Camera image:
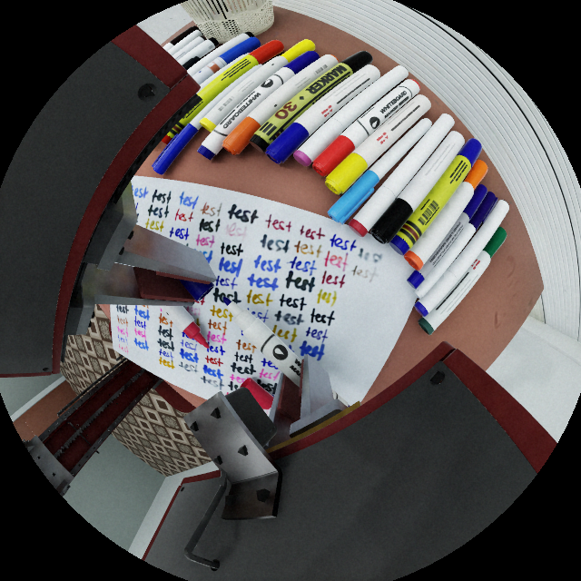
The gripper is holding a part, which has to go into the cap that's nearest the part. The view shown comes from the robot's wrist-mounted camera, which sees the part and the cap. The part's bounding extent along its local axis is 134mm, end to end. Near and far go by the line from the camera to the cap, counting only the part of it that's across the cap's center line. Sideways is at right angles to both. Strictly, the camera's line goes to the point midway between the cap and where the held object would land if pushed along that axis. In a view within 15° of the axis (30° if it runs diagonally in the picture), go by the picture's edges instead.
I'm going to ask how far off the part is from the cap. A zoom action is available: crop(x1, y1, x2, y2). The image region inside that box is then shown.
crop(170, 240, 270, 340)
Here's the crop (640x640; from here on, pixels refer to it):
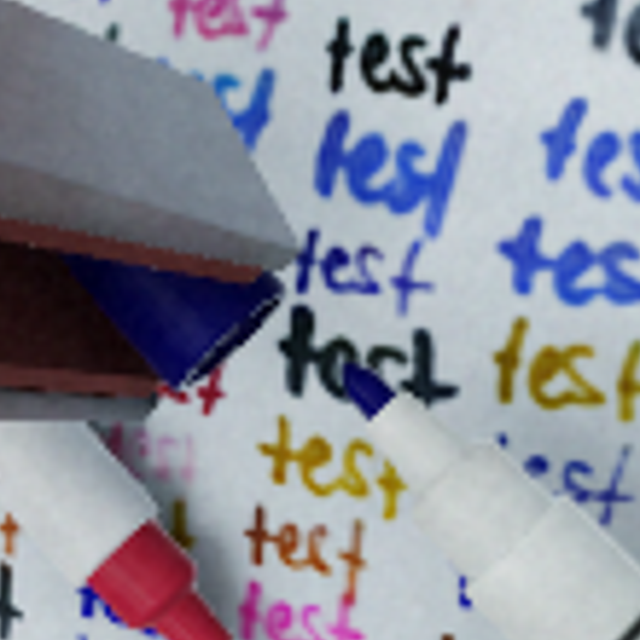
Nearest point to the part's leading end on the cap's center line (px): (291, 407)
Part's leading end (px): (342, 363)
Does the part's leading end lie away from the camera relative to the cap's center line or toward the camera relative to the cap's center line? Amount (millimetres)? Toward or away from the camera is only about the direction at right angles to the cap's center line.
Can't tell exactly from this view: probably between 5.0 mm toward and 17.0 mm away. I'd look again from closer, or from another side.
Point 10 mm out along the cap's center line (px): (297, 412)
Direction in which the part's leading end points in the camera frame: [-0.68, -0.73, -0.08]
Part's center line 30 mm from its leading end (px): (533, 562)
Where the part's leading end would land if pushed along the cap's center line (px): (286, 301)
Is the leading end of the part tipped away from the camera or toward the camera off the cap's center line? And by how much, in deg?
Away, 3.7 deg
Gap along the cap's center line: 9.2 mm
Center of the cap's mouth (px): (233, 342)
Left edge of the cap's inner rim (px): (186, 386)
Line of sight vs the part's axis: 83.3 deg
